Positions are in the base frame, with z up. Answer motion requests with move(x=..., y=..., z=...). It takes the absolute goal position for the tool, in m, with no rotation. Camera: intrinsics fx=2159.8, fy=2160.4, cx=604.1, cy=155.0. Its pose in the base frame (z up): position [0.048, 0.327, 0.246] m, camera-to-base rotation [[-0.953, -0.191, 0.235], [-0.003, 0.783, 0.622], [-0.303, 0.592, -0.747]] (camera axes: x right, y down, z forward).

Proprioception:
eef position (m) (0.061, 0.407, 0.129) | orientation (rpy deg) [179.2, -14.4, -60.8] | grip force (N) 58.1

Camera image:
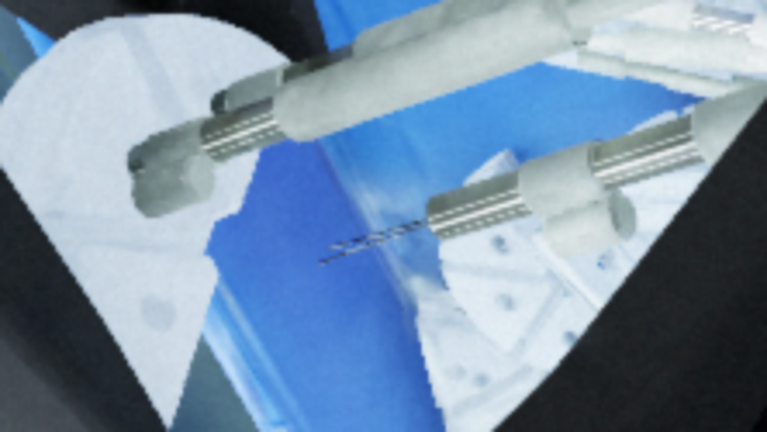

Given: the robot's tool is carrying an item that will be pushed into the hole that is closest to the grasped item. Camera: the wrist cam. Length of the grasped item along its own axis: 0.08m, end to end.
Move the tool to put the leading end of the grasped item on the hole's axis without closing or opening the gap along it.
move(x=0.061, y=0.407, z=0.131)
